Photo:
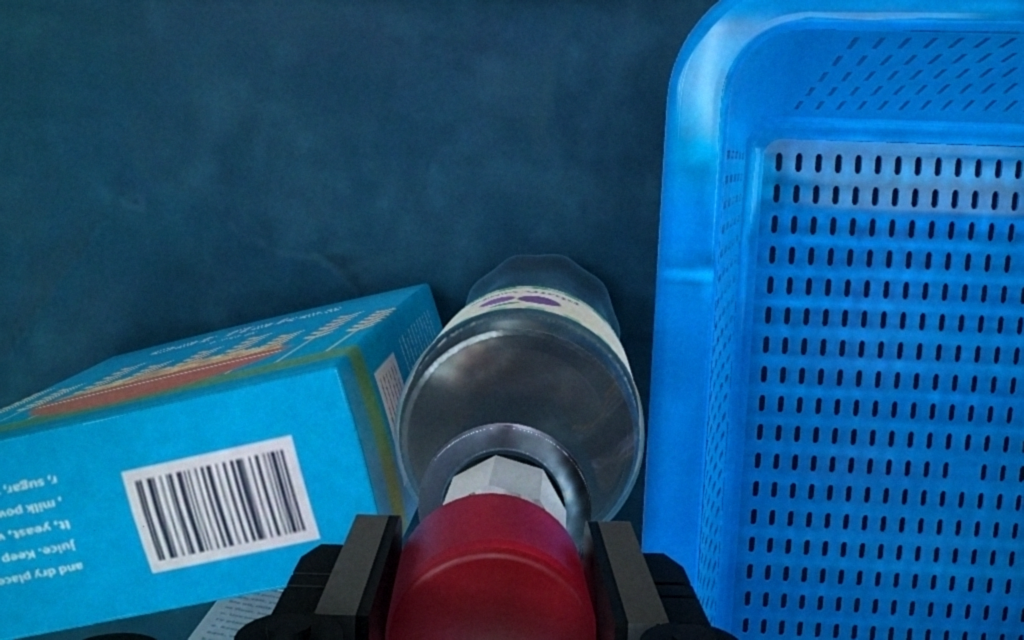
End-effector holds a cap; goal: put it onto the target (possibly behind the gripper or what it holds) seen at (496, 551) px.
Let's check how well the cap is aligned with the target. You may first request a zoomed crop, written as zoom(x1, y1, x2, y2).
zoom(340, 330, 650, 640)
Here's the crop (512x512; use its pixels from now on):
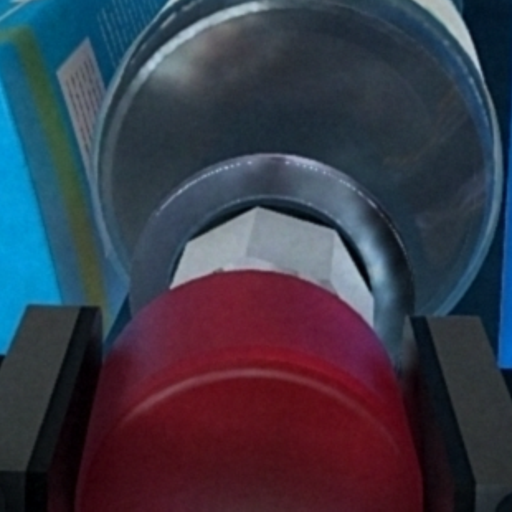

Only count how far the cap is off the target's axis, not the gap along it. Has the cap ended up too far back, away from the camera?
No

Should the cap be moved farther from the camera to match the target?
Yes

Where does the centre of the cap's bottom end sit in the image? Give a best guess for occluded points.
(247, 417)

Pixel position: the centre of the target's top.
(257, 365)

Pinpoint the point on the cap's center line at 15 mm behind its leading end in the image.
(249, 490)

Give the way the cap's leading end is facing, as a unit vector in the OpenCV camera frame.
[-0.03, -0.16, 0.99]

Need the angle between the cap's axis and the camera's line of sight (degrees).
24°

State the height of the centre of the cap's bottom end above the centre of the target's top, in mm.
17.5 mm

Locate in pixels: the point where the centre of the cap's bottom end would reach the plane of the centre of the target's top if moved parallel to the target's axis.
(261, 347)
